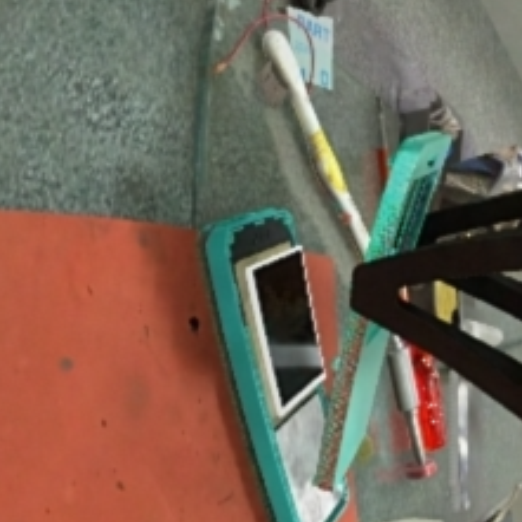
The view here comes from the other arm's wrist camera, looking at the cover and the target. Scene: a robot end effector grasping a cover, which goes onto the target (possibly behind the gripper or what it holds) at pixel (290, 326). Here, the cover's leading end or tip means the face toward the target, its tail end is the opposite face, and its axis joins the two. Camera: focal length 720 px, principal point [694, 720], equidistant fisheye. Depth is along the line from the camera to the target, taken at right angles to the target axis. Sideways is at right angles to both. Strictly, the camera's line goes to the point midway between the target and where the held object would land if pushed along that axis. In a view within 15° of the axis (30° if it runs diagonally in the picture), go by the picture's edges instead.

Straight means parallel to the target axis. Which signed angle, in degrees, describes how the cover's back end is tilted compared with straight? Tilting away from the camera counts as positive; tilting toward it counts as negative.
+11°

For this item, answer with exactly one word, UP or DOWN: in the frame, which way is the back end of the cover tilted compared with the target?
DOWN

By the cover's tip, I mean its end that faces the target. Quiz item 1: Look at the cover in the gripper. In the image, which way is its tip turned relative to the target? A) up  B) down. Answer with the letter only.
A

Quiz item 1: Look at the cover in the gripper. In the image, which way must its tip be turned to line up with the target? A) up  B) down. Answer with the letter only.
B
